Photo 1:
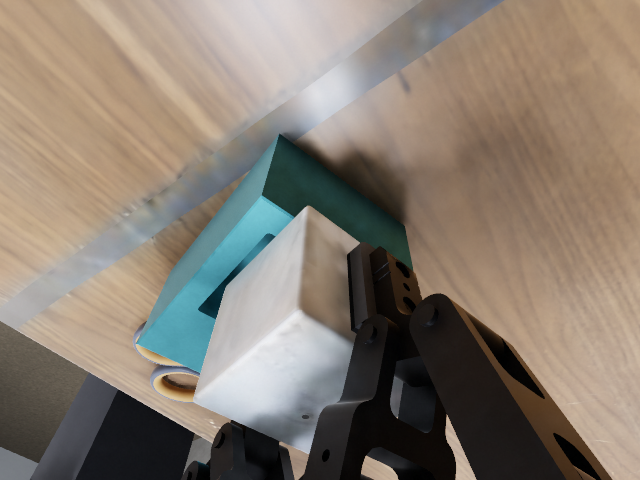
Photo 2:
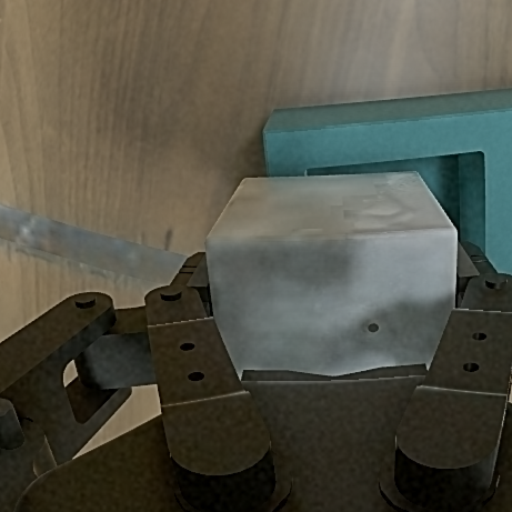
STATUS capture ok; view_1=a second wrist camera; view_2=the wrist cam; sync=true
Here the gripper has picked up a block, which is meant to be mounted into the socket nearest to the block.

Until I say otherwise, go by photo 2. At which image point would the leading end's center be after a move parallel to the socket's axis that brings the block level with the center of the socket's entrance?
(333, 252)
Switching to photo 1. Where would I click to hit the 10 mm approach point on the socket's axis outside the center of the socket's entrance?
(283, 323)
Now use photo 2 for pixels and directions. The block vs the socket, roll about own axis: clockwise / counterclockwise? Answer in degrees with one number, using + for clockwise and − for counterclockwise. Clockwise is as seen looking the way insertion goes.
+2
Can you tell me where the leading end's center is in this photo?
(333, 255)
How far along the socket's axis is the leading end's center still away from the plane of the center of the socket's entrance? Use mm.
2.6 mm
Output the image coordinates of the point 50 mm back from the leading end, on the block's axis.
(335, 338)
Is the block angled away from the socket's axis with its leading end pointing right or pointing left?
right
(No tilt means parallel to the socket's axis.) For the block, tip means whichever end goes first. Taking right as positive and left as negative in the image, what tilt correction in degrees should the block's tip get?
-2°
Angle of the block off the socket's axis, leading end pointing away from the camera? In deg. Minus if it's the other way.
+1
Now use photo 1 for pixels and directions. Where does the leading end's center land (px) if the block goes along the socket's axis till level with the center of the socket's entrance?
(316, 278)
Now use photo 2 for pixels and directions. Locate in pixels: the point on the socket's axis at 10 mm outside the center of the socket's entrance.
(406, 257)
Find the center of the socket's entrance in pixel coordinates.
(401, 245)
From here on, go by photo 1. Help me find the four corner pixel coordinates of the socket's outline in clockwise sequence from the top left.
(268, 231), (378, 301), (298, 362), (196, 309)
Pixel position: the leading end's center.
(316, 282)
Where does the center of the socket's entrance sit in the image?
(285, 305)
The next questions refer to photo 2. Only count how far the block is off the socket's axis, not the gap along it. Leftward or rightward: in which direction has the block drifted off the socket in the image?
Leftward
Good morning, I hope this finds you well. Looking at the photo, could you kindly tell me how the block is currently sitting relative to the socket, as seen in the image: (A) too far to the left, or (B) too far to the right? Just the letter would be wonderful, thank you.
A
